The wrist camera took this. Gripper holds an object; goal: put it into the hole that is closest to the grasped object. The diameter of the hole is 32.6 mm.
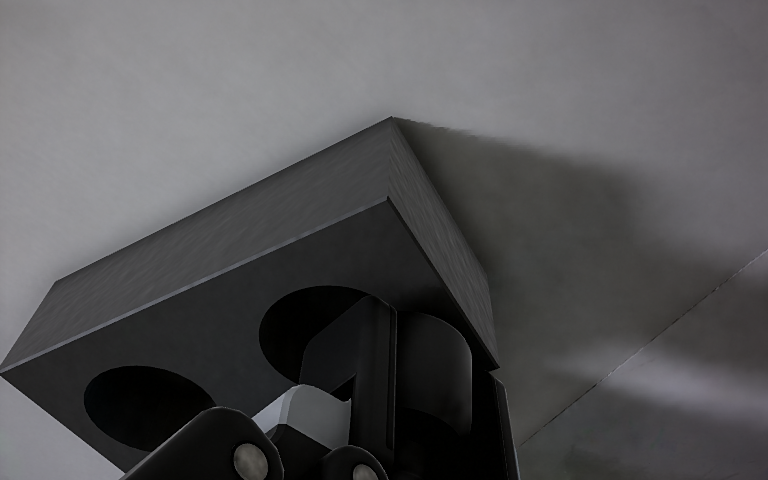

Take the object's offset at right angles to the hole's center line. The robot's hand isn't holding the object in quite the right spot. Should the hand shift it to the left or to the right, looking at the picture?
It should shift it to the left.
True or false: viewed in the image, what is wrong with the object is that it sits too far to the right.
True
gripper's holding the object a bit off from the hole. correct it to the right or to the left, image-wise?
to the left
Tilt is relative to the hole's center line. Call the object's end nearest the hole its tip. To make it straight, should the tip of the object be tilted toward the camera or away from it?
The tip should be tilted 4.7° away from the camera.
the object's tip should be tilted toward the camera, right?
no
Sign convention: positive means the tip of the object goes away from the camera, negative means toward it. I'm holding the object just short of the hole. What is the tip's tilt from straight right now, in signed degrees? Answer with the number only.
-4.7
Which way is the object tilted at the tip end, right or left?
Right
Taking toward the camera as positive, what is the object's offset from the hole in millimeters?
1 mm
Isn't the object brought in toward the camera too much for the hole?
Yes
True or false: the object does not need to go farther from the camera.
False
